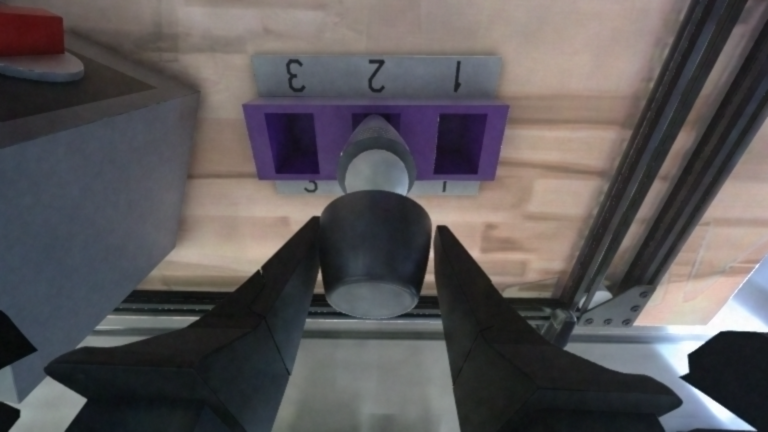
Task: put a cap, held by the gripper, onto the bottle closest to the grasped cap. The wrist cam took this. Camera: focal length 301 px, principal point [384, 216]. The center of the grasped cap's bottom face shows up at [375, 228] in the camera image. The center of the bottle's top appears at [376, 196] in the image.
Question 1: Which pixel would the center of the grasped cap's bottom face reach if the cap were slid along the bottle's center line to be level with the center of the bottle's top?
[376, 196]

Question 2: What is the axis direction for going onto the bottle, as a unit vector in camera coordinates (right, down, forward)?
[0.00, -0.51, 0.86]

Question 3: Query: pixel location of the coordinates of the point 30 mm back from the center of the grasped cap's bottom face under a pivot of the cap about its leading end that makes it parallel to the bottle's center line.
[373, 279]

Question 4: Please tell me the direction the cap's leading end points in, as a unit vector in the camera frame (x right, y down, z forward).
[0.03, -0.76, 0.65]

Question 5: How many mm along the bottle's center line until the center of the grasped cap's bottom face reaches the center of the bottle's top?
29.1 mm

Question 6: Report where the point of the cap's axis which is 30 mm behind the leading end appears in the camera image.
[371, 298]

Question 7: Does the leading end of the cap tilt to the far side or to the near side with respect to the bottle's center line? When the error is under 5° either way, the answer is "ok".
near side

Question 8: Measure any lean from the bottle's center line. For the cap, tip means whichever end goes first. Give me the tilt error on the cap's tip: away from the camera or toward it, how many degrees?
Toward the camera, 19°

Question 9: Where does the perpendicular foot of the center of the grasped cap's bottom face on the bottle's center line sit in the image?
[375, 228]

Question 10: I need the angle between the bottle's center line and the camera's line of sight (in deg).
27°

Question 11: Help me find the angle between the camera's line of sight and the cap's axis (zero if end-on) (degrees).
52°

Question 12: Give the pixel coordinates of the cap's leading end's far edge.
[374, 258]
